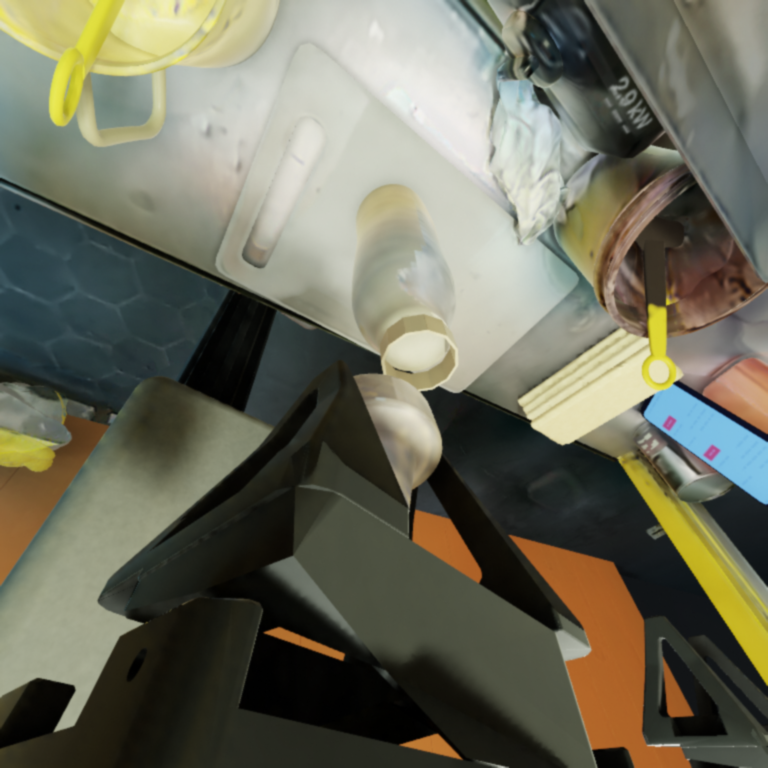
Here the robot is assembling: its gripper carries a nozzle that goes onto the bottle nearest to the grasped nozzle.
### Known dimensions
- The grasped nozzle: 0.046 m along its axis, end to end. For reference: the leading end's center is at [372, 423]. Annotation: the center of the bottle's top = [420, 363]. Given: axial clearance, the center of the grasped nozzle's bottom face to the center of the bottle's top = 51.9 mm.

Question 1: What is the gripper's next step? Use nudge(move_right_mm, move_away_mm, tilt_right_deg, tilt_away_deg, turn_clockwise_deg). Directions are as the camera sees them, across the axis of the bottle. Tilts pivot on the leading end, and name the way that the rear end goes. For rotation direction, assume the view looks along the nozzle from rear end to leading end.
nudge(23.1, 17.3, -3, 9, 0)
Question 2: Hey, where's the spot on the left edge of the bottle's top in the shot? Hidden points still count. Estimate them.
[381, 368]
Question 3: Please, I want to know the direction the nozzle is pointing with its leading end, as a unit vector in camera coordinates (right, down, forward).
[-0.09, -0.52, 0.85]
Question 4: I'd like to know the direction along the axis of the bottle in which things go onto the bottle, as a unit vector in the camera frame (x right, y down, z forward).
[-0.06, -0.66, 0.75]
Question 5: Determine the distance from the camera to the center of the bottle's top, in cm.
18.3 cm
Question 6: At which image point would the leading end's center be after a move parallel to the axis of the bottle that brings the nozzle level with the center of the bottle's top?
[368, 341]
